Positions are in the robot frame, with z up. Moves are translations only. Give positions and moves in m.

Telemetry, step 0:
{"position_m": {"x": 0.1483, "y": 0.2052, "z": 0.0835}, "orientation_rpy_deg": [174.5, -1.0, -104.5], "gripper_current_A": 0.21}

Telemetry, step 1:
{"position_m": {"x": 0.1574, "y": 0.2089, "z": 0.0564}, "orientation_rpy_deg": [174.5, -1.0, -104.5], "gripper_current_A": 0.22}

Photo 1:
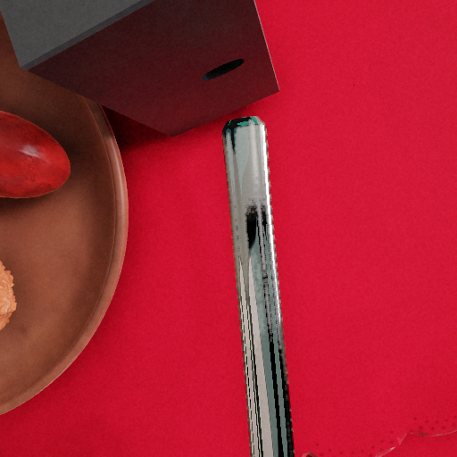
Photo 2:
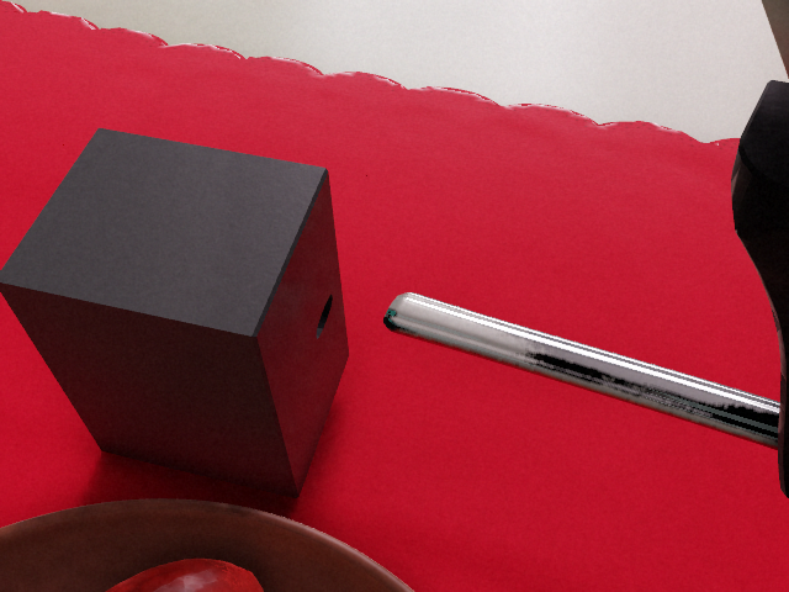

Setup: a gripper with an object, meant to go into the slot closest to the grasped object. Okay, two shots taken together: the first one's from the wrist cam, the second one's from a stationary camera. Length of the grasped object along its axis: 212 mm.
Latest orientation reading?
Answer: [174.5, -1.0, -104.5]

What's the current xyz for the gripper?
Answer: {"x": 0.1574, "y": 0.2089, "z": 0.0564}
